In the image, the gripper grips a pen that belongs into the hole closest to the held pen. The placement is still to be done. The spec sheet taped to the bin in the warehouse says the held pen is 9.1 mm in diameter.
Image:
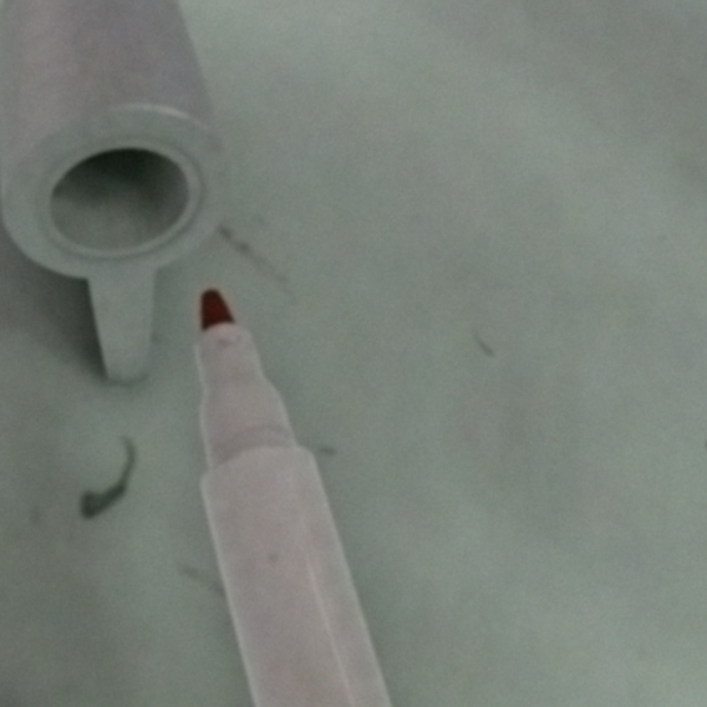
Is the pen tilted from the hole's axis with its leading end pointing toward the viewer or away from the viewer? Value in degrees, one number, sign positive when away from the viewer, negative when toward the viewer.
0
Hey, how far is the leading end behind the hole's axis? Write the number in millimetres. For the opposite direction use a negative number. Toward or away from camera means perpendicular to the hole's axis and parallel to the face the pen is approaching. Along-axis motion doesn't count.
-1.0
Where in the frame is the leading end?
(209, 293)
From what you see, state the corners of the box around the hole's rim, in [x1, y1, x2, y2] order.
[49, 147, 189, 250]
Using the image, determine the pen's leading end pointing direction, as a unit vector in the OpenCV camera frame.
[-0.27, -0.84, 0.47]
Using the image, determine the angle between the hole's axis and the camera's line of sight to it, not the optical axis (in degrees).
44
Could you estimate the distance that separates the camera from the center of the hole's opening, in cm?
8.3 cm
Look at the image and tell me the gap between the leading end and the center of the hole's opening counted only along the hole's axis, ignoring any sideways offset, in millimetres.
15.1
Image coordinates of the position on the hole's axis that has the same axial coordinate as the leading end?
(142, 316)
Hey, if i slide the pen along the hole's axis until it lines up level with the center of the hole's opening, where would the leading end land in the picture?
(179, 180)
